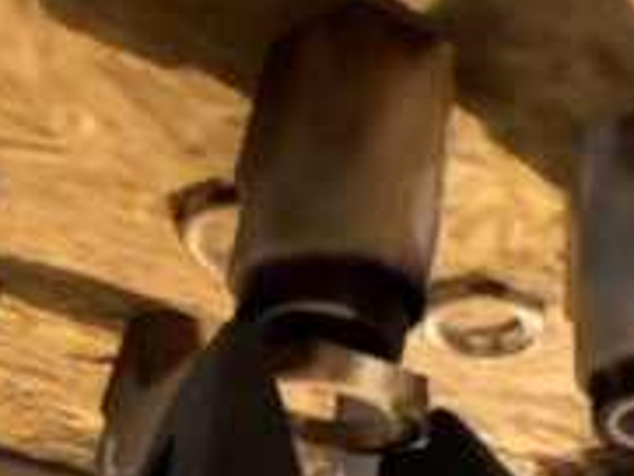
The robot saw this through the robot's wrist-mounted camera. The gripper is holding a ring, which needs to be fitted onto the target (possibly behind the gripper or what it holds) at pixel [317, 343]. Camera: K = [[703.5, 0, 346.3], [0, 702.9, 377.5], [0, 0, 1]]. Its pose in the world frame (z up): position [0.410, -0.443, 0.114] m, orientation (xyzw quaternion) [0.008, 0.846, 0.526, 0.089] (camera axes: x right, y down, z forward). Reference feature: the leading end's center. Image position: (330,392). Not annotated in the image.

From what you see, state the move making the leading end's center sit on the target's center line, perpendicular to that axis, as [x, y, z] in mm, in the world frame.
[1.0, -7.8, 0.0]
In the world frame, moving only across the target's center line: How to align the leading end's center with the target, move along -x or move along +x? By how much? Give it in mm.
+x, 1.0 mm
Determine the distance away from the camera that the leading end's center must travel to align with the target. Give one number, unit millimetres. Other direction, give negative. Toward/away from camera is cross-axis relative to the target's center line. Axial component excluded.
-7.5
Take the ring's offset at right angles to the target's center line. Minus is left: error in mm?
2.6 mm
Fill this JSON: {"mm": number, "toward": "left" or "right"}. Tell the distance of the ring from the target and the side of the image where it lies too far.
{"mm": 2.6, "toward": "right"}
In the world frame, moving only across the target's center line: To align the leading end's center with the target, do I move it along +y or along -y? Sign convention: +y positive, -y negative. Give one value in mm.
-7.8
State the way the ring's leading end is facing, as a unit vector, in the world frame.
[-0.01, -0.01, -1.00]
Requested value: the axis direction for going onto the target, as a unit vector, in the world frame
[0.00, 0.00, -1.00]
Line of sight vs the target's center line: 62.1 degrees
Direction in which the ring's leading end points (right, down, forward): [0.15, -0.89, 0.42]
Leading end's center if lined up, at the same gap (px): (313,363)
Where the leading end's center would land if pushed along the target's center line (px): (333,373)
